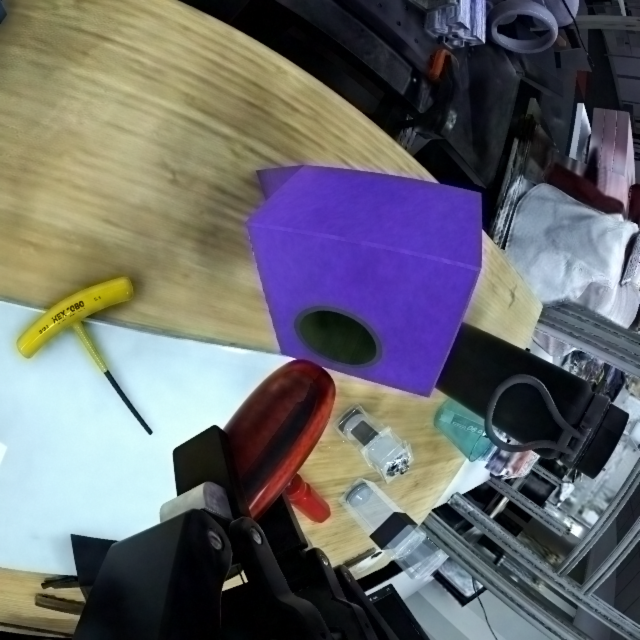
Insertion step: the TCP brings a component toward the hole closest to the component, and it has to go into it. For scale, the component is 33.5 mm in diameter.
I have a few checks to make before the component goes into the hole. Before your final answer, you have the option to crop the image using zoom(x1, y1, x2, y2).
zoom(190, 210, 510, 530)
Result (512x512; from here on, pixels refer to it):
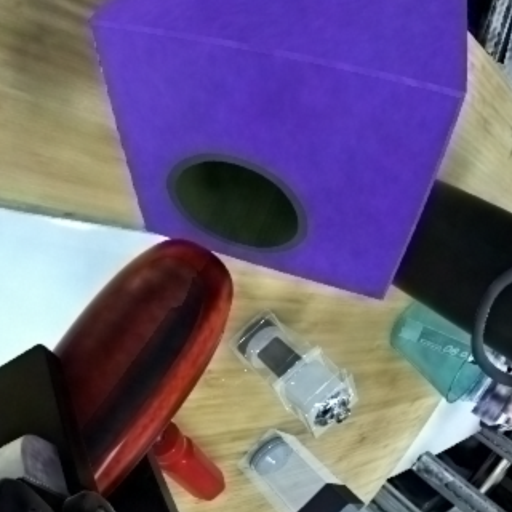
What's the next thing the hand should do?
Tilt the component's rear end 9 deg right and 3 deg towards the camera, pivoting on its leading end. Shift the component 2 mm right and 6 mm towards the camera. Then guide it straight in.
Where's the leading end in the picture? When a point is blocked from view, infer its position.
[204, 256]
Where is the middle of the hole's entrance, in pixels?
[235, 207]
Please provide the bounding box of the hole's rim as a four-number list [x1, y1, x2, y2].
[175, 160, 298, 247]
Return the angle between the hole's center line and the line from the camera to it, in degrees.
56
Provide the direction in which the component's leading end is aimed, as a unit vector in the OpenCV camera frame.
[0.53, -0.67, 0.52]
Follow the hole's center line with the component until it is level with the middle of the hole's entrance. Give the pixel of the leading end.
[224, 215]
